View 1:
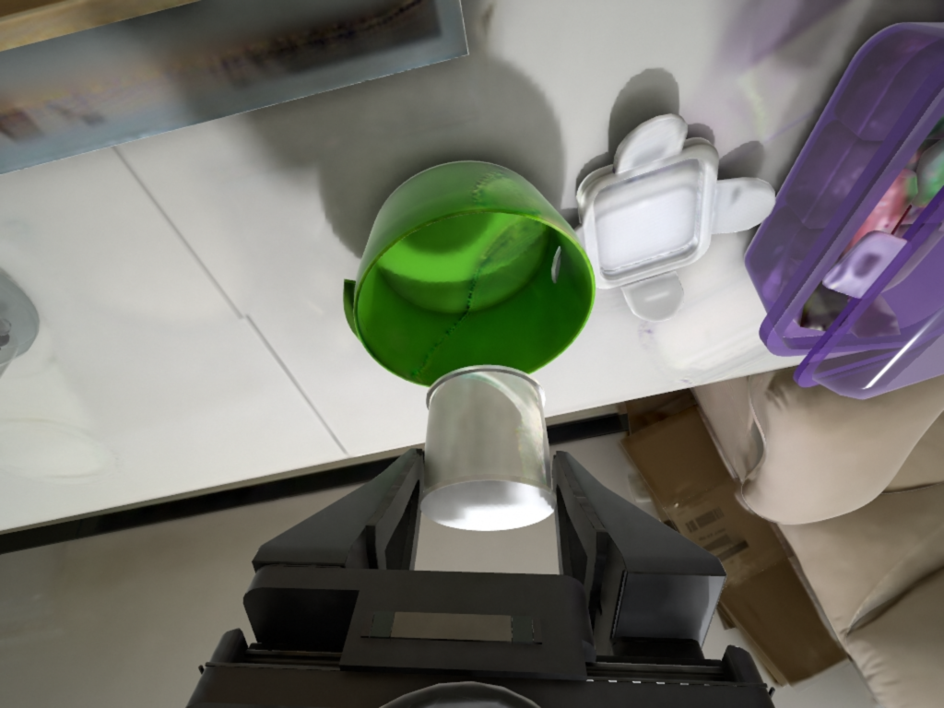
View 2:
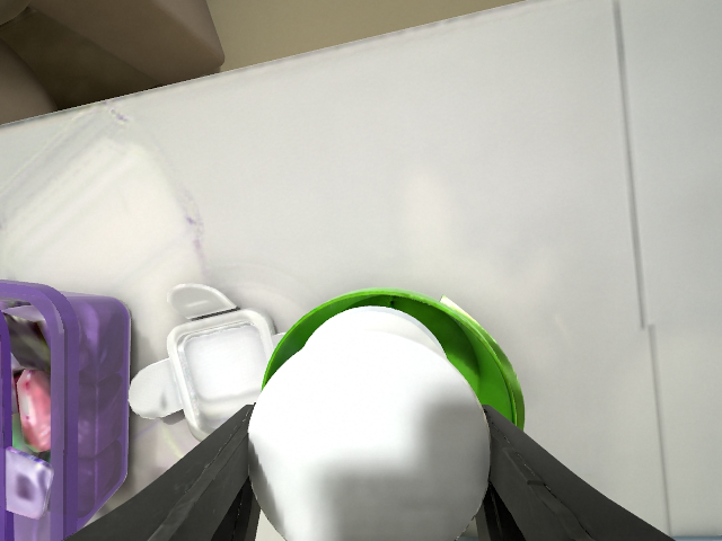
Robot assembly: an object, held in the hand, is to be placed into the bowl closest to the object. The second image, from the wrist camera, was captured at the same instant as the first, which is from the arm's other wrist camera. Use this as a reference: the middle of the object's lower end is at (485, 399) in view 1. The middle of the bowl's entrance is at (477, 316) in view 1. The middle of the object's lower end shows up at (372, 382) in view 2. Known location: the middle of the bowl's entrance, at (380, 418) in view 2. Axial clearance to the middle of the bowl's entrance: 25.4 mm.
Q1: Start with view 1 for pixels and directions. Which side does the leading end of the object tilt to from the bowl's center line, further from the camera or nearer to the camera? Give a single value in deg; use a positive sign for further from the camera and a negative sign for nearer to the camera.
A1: -3

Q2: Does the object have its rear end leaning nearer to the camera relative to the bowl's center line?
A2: No

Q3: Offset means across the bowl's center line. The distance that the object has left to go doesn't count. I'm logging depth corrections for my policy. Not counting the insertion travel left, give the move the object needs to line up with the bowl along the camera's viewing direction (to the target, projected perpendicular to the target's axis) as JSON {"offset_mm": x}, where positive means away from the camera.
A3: {"offset_mm": -23.3}

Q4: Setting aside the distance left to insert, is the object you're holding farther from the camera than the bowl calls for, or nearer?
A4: Farther

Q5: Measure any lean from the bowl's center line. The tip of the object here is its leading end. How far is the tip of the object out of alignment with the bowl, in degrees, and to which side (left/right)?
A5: 8 degrees, right

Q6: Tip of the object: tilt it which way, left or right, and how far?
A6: 8° to the left
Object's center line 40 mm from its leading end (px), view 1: (487, 492)
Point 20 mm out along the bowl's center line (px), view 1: (484, 352)
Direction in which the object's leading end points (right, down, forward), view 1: [0.00, -0.79, 0.62]
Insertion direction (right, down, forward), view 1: [-0.13, -0.74, 0.66]
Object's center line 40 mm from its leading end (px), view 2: (368, 440)
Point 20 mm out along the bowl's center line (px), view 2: (372, 445)
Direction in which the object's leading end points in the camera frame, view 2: [0.05, -0.02, 1.00]
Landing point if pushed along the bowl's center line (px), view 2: (382, 358)
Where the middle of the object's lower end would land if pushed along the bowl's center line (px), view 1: (476, 354)
